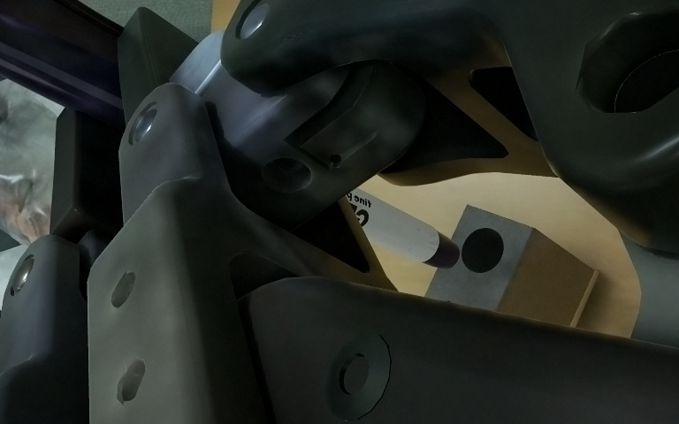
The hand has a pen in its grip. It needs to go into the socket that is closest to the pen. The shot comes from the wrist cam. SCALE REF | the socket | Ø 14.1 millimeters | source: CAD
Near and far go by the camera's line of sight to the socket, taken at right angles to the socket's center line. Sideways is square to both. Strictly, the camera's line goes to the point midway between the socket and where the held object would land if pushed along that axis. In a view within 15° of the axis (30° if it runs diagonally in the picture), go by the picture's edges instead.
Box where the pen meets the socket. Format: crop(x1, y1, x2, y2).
crop(380, 180, 550, 350)
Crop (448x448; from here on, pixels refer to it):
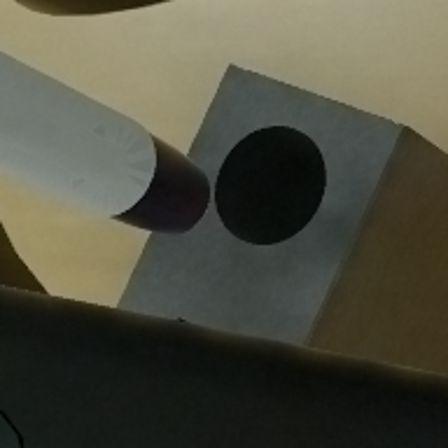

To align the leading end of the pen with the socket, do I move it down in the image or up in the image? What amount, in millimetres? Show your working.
Leading end at x=186, y=202, socket at x=269, y=185
Gap along the axis ≈ 16.2 mm
Pushed straight in, it lands at x=259, y=241
Its miss has a component of 53.9 px down in the image
Scale that way ≈ 8.83 px/mm
Offset = 53.9 / 8.83 = 6.1 mm
=> Up, 6.1 mm
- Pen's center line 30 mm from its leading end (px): x=22, y=122
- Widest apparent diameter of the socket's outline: 124 px
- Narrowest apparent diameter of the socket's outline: 105 px
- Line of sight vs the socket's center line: 33°
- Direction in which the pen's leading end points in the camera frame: [0.63, 0.30, 0.71]
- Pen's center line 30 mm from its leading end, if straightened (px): x=25, y=116
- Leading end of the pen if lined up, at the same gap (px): x=197, y=143
